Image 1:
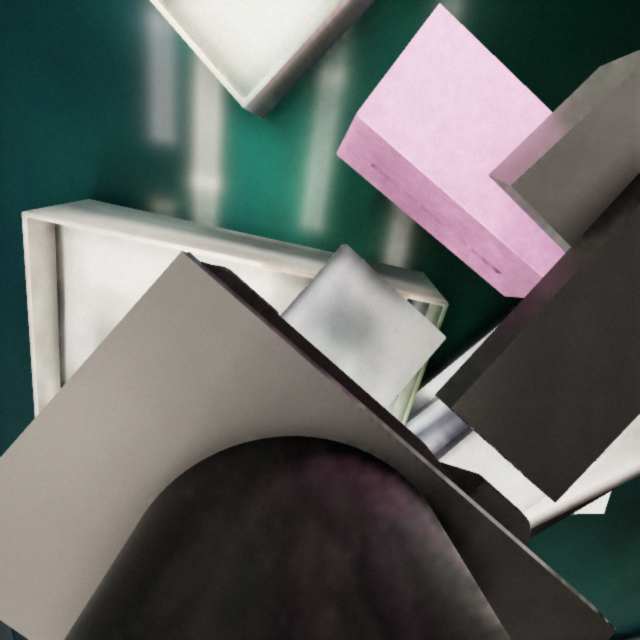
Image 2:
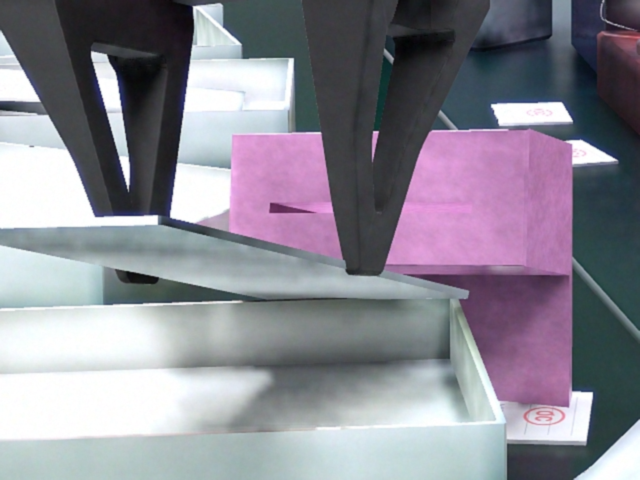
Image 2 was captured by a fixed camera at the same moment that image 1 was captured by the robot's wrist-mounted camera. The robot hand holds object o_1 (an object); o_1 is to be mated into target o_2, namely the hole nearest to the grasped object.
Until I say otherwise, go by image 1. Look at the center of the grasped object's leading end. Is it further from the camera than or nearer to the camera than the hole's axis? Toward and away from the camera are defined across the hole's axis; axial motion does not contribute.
Further
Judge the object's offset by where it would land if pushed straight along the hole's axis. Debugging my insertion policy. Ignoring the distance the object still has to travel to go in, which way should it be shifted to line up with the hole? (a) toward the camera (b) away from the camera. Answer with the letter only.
a
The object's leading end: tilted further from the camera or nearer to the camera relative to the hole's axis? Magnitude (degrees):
3.5° further
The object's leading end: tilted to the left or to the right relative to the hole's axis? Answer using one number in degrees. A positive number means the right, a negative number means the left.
3.5
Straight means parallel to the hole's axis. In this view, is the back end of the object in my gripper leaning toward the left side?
Yes
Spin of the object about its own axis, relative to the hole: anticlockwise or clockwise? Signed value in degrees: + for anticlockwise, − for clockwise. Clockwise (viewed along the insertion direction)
0.6
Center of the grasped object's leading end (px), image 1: (396, 291)
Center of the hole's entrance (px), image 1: (437, 220)
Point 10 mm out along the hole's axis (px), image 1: (420, 243)
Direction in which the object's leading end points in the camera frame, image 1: [0.66, -0.75, 0.04]
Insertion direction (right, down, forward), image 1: [0.60, -0.80, -0.01]
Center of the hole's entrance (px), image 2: (369, 207)
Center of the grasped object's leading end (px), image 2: (368, 295)
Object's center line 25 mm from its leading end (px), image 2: (325, 286)
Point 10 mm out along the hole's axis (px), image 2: (355, 204)
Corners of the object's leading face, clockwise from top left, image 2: (270, 292), (470, 291), (469, 298), (270, 300)
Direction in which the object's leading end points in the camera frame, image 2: [0.46, 0.12, 0.88]
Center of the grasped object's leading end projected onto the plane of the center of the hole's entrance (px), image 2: (401, 300)
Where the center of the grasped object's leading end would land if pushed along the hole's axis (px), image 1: (431, 245)
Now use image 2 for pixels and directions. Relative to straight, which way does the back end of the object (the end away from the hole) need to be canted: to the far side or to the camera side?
Camera side
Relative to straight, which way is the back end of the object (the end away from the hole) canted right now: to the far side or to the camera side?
Far side
